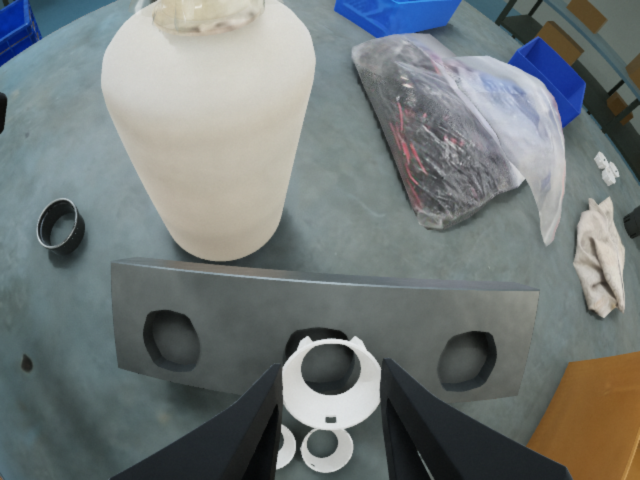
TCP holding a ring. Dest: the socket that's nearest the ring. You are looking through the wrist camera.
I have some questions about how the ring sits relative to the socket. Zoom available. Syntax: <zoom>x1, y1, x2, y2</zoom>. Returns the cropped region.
<zoom>220, 260, 420, 460</zoom>
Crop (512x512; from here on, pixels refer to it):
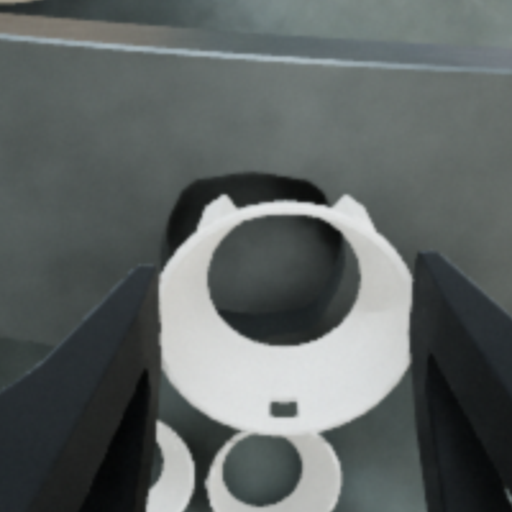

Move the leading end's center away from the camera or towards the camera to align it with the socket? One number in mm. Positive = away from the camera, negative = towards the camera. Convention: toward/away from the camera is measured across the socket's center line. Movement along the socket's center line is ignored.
5.8

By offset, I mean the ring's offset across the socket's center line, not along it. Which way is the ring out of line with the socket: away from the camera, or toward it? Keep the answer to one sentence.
It is out of line toward the camera.

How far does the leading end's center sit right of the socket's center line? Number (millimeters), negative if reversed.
5.7

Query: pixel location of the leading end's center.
(284, 281)

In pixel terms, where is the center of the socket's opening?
(252, 258)

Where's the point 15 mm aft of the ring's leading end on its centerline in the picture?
(285, 322)

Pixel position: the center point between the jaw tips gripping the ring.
(285, 294)

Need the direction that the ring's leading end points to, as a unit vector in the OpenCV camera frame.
[0.02, -0.01, 1.00]

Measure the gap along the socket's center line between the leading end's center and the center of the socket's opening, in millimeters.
21.5 mm

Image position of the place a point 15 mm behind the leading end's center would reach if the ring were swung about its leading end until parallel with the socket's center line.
(284, 324)
